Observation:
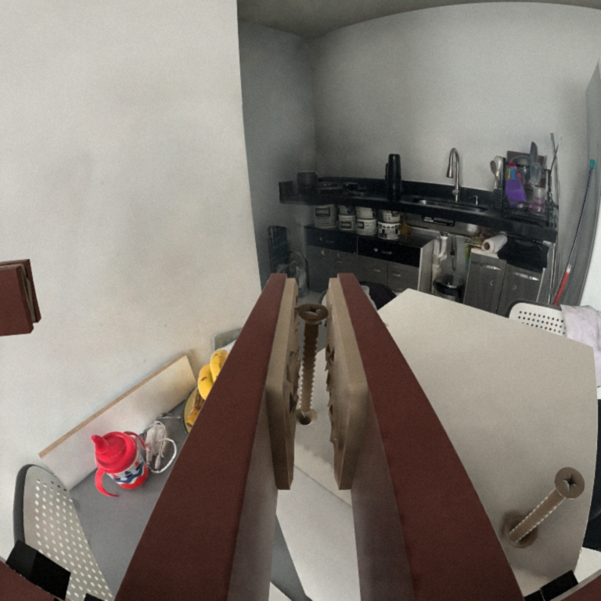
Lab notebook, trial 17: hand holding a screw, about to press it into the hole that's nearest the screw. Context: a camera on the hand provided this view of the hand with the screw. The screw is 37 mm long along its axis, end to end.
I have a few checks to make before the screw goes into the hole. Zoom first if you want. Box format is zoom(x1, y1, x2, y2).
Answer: zoom(250, 330, 390, 470)
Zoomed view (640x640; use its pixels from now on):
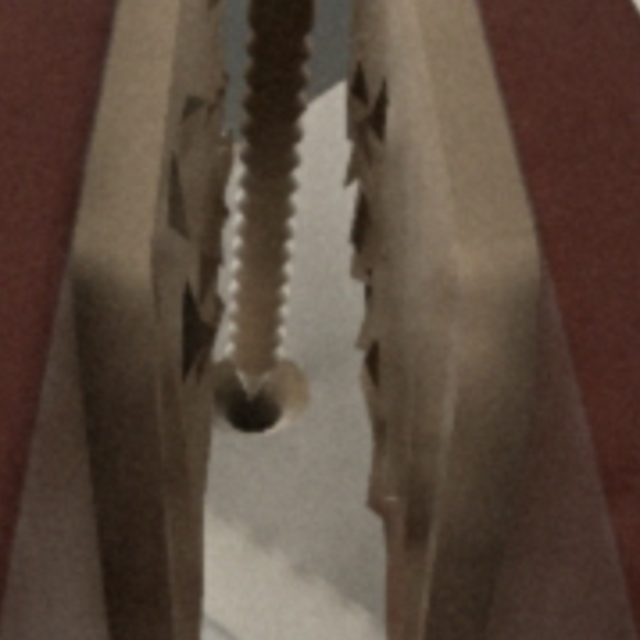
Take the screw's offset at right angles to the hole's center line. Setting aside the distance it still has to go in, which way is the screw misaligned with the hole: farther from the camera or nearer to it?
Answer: Nearer
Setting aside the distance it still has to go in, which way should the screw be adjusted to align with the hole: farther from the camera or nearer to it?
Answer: Farther
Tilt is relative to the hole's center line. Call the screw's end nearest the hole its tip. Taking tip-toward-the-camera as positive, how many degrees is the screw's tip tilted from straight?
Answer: -2.0 degrees
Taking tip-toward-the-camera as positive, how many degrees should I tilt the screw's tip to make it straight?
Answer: 2.0 degrees
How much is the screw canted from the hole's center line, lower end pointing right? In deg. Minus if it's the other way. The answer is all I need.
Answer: -6.1
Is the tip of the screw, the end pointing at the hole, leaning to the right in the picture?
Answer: No
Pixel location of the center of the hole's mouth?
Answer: (252, 392)
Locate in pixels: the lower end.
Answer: (250, 401)
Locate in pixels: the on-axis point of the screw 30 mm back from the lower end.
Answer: (281, 19)
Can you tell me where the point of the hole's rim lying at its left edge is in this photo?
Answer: (202, 396)
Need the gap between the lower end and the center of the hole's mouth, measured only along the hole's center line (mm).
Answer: 1 mm
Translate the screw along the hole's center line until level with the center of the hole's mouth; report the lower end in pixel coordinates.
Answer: (251, 413)
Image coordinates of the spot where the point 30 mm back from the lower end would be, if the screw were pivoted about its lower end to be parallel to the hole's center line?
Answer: (217, 11)
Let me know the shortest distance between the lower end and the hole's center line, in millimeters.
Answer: 2 mm
